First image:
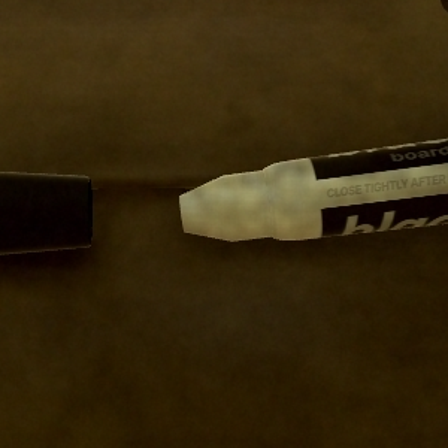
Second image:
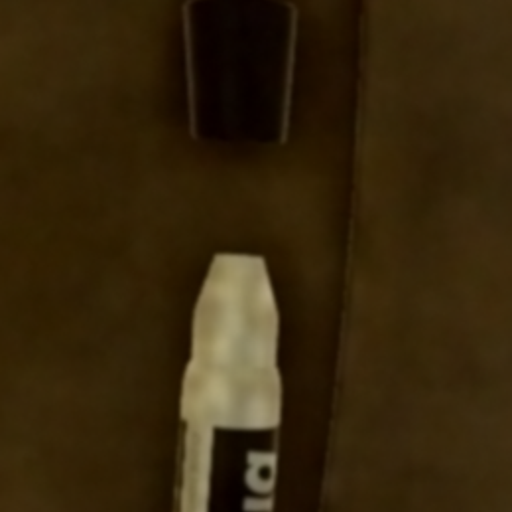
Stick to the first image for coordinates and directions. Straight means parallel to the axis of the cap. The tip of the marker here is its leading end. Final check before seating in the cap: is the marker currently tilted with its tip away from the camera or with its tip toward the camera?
It is tilted with its tip 7° away from the camera.
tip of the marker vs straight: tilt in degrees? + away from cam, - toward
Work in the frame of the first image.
+7°
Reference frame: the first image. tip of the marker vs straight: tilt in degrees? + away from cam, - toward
+7°
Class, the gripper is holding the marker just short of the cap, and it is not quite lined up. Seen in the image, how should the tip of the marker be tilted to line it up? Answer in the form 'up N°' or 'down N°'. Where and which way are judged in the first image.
up 6°
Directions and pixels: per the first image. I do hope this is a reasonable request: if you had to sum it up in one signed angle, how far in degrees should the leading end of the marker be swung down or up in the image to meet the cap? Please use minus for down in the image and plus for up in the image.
+6°
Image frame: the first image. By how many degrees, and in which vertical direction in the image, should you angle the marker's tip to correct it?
6° up
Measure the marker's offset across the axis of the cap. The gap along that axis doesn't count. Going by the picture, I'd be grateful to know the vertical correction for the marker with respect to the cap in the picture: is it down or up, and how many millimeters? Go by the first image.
Up, 1 mm
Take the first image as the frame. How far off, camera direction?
2 mm too far from the camera.
